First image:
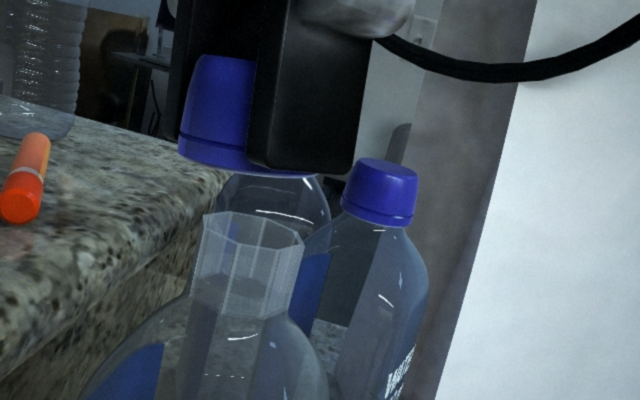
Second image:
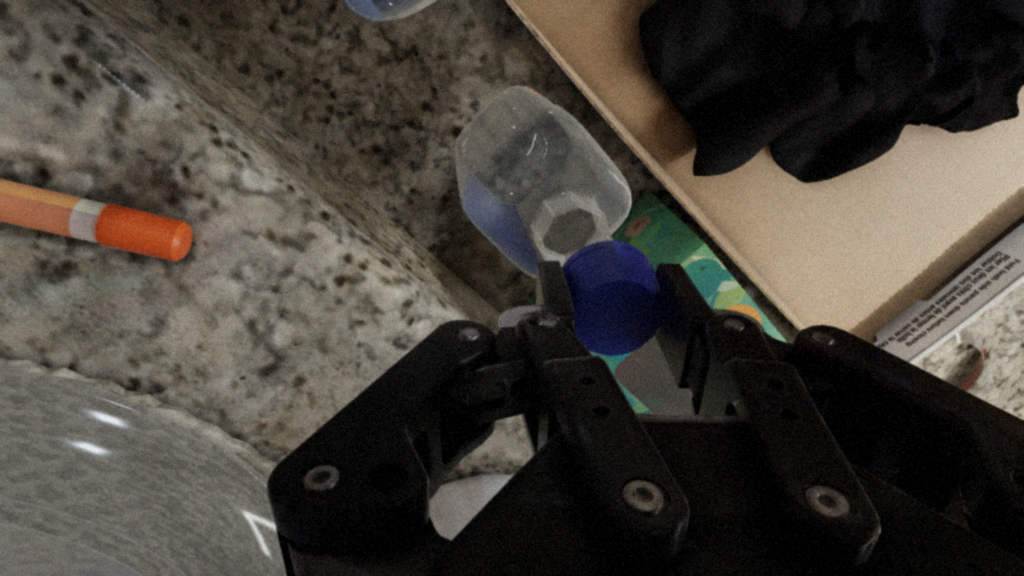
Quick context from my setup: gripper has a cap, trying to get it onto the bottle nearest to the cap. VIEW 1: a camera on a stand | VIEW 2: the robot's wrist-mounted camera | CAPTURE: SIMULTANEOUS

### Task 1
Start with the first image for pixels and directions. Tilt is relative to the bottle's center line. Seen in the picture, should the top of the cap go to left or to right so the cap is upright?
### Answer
right
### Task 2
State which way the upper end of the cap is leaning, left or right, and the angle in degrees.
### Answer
Left, 6 degrees
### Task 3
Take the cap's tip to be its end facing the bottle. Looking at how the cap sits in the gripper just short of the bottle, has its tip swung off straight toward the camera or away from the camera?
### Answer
Its tip has swung 3° toward the camera.
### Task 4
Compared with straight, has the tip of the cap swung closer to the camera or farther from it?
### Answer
closer
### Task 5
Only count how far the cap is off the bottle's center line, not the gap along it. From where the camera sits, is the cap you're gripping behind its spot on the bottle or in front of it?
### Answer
In front
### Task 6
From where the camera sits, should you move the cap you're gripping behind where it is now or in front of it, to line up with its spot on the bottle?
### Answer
Behind
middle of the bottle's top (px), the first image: [253, 230]
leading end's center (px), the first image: [251, 164]
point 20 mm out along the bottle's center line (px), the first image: [272, 150]
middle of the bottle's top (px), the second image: [575, 240]
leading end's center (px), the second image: [604, 285]
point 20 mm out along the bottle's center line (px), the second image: [590, 262]
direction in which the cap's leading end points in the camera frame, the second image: [-0.02, -0.46, 0.89]
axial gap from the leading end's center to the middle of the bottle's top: 18 mm
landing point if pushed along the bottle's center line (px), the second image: [590, 264]
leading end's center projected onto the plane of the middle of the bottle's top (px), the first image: [233, 239]
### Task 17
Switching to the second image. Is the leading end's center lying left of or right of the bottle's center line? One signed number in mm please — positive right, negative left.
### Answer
6
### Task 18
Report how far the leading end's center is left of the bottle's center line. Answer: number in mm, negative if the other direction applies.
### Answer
-6
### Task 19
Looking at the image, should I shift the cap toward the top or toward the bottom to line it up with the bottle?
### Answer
Shift it toward the top of the image.
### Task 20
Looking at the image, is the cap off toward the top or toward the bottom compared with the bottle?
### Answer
It's off toward the bottom of the image.
